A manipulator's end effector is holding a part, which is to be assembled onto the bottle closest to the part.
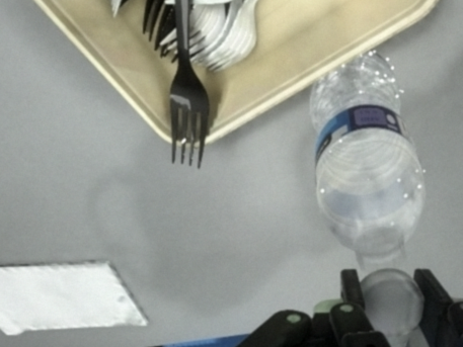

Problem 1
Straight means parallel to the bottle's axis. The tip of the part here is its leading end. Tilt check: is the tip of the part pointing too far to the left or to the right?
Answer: left
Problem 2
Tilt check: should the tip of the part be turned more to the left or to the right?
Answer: right
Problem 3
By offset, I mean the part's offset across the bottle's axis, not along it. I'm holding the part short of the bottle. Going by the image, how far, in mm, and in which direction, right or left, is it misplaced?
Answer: 1.0 mm, left
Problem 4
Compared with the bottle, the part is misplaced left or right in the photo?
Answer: Left
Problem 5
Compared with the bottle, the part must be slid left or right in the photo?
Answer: Right
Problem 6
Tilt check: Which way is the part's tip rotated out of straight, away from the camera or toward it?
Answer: The tip is rotated 24° away from the camera.
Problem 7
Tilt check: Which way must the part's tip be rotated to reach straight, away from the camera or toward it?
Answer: The tip must be rotated 24° toward the camera.
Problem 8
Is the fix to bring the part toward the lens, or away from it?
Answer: Toward the lens, 4.5 mm.
